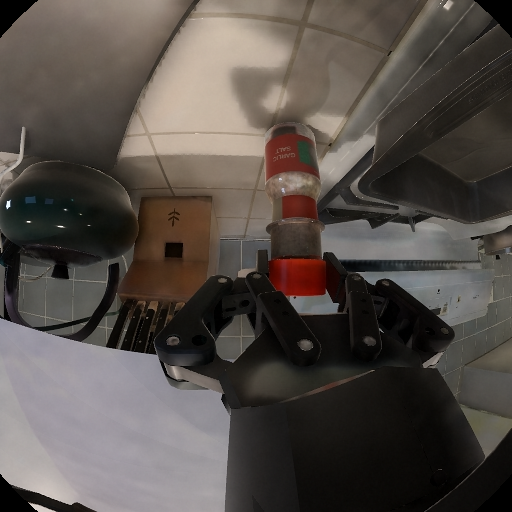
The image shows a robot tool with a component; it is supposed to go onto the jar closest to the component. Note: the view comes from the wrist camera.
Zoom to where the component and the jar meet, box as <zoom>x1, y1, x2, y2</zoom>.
<zoom>240, 230, 340, 330</zoom>
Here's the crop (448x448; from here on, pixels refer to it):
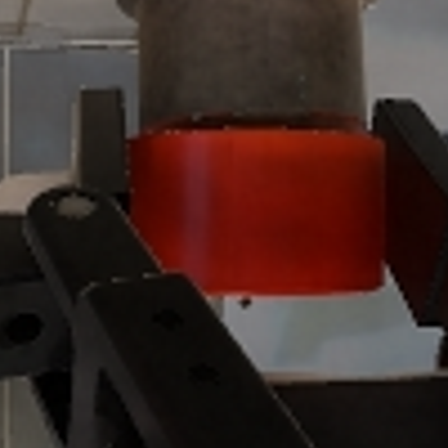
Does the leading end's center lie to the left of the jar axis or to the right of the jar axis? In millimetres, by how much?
0 mm
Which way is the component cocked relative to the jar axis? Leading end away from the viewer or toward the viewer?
toward
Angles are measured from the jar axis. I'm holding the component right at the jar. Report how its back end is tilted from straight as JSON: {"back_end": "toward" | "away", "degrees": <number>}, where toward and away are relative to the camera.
{"back_end": "away", "degrees": 4}
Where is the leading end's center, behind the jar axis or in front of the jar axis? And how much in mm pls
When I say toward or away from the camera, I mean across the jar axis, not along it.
Hard to tell from this view: somewhere between 10 mm in front and 9 mm behind. I'd look again from closer, or from another side.
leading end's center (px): [251, 142]
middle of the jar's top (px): [254, 132]
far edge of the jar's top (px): [254, 150]
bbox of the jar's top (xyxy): [138, 110, 368, 150]
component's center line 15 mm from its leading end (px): [251, 236]
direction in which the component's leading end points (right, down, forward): [0.02, -0.99, 0.12]
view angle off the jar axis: 80°
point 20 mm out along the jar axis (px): [257, 256]
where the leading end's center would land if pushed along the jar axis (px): [251, 130]
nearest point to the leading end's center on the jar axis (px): [254, 144]
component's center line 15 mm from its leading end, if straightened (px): [254, 236]
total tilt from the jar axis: 4°
